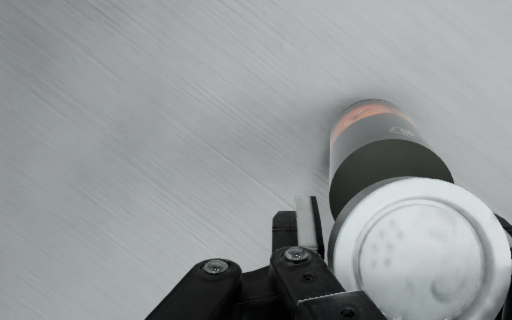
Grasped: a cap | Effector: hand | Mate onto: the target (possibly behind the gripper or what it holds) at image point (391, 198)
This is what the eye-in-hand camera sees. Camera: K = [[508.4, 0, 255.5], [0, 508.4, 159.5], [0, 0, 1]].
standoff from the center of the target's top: 39.9 mm
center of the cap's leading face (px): (407, 256)

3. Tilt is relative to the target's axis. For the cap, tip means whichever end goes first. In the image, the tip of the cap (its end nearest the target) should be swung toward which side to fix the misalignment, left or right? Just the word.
right

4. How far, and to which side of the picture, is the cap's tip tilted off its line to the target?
11° to the left
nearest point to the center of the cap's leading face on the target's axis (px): (408, 254)

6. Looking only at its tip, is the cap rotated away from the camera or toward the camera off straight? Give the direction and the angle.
Away from the camera, 13°
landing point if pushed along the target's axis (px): (390, 200)
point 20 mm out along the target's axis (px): (398, 223)
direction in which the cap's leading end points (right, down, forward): [0.03, -0.01, 1.00]
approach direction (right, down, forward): [0.15, -0.28, 0.95]
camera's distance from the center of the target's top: 17.2 cm

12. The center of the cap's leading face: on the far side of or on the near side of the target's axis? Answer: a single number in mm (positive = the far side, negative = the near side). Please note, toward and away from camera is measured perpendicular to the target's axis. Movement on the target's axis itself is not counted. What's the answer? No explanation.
0.5
